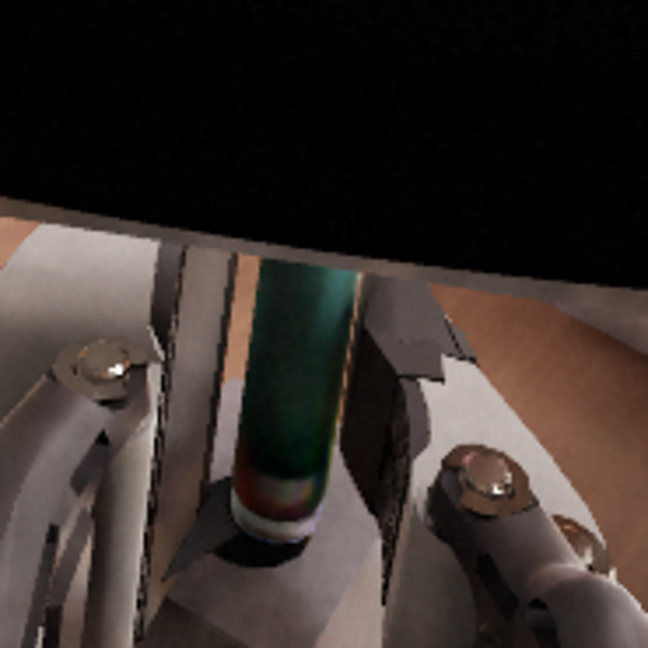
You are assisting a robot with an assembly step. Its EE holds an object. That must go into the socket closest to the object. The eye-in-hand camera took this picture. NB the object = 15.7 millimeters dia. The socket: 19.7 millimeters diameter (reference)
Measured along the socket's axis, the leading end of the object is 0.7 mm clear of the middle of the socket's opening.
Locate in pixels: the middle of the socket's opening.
(252, 518)

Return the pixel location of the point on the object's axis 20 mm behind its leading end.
(291, 393)

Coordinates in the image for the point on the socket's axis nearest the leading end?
(252, 514)

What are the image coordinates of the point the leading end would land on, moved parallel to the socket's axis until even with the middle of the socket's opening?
(274, 513)

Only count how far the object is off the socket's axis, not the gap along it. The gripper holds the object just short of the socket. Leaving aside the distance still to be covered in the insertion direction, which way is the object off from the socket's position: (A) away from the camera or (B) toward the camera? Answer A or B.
A

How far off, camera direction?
2.0 mm too far from the camera.

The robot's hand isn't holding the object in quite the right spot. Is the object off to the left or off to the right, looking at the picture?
It's off to the right.

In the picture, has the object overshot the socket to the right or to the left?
It has overshot to the right.
